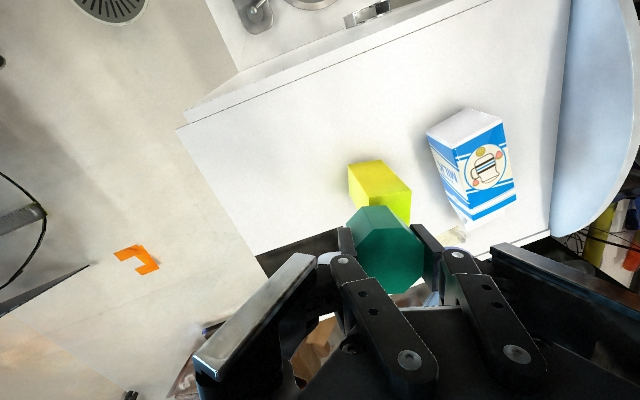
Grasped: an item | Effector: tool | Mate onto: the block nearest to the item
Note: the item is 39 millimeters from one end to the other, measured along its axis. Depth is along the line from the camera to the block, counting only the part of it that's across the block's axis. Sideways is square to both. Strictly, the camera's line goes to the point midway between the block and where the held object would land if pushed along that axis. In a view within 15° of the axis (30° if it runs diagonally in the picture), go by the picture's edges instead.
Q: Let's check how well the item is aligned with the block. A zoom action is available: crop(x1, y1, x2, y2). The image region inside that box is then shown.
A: crop(290, 170, 450, 330)
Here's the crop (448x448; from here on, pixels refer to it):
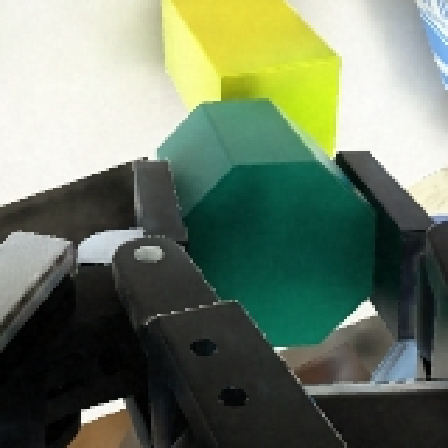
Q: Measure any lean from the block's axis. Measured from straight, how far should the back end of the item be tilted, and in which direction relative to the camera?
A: 15°, away from the camera
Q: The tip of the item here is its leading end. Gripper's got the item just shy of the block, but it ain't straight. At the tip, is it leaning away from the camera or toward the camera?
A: Away
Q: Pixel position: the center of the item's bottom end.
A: [236, 176]
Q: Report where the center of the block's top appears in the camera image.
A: [280, 119]
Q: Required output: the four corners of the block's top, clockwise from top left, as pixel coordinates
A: [219, 76], [343, 56], [336, 158], [221, 178]
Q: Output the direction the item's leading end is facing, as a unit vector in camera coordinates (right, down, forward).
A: [-0.01, -0.27, 0.96]
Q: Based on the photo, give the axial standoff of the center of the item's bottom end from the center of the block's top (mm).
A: 10.9
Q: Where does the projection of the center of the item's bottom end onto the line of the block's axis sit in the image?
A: [298, 143]
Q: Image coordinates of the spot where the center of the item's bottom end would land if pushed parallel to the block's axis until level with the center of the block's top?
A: [222, 150]
